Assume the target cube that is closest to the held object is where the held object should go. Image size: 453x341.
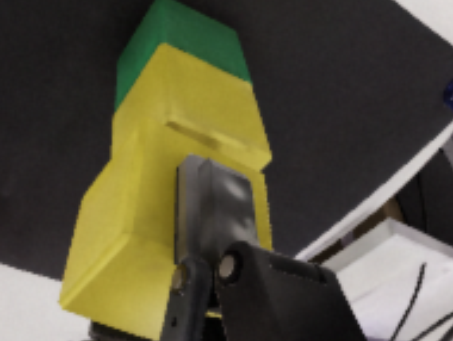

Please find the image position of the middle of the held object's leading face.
(170, 185)

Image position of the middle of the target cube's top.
(189, 178)

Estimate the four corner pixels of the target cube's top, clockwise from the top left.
(167, 117), (274, 160), (207, 225), (108, 195)

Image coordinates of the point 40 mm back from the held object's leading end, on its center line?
(163, 278)

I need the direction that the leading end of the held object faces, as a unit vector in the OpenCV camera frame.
[0.03, -0.60, 0.80]

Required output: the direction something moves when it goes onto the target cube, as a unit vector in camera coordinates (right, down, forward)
[-0.07, -0.65, 0.76]

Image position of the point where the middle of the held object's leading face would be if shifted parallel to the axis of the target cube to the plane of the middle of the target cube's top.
(169, 161)

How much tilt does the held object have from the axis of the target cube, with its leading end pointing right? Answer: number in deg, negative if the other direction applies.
+6

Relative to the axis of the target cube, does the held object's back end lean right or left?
Left

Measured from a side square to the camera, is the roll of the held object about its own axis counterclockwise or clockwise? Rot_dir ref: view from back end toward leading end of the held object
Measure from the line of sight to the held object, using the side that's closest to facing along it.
Clockwise

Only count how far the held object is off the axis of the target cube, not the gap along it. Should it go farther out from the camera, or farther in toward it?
Farther out from the camera, 11 mm.

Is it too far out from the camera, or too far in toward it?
Too far in toward the camera, 11 mm.

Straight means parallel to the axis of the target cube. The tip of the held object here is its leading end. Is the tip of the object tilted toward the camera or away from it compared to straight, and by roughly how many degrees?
Away from the camera, 4°
